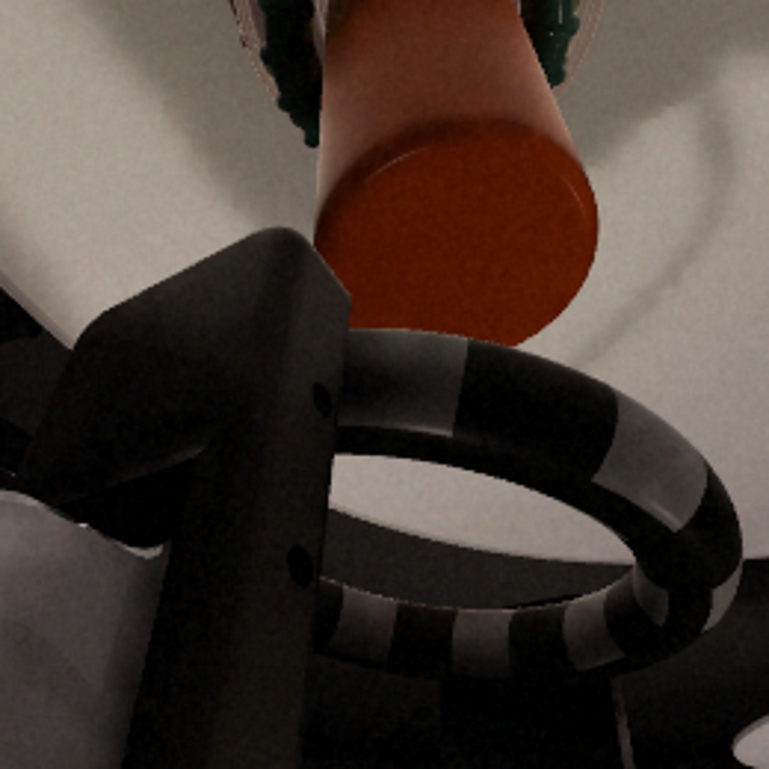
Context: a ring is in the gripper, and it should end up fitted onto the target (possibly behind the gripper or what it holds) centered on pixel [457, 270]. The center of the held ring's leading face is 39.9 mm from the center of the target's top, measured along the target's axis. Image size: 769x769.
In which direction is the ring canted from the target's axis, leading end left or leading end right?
Right
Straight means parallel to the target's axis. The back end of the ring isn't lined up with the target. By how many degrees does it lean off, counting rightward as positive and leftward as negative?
-13°
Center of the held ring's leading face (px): (423, 513)
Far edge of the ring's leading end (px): (447, 618)
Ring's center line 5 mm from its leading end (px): (416, 555)
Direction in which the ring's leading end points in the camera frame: [0.18, -0.82, 0.55]
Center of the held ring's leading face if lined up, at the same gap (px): (496, 506)
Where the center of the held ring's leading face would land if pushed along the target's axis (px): (402, 276)
